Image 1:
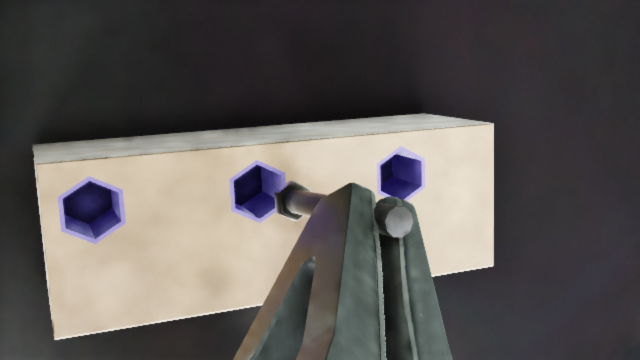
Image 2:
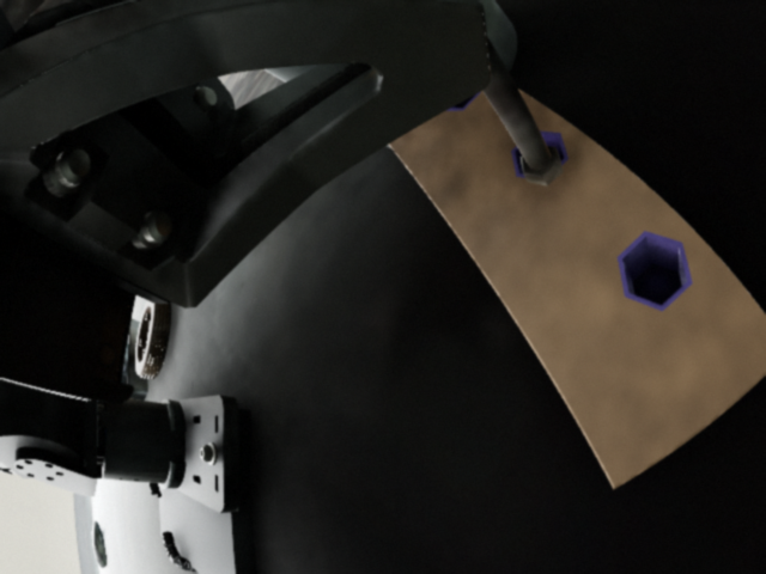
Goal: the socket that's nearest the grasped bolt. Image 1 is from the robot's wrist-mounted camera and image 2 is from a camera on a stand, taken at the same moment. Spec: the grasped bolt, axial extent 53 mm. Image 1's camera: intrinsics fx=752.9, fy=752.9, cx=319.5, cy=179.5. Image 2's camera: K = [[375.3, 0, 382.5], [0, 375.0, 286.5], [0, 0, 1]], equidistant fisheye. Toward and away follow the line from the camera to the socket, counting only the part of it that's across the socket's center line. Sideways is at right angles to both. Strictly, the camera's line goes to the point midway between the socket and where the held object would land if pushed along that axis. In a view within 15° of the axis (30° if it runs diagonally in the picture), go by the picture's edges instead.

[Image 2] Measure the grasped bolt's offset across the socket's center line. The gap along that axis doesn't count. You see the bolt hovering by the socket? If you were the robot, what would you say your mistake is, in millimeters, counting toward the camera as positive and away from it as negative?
+6.9 mm

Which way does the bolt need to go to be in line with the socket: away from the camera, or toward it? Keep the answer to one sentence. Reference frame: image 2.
It needs to go away from the camera.

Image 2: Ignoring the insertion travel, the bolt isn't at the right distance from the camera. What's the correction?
Move it farther from the camera.

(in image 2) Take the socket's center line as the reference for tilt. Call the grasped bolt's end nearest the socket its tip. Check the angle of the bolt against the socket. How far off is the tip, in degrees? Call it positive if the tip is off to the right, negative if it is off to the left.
-6.2°
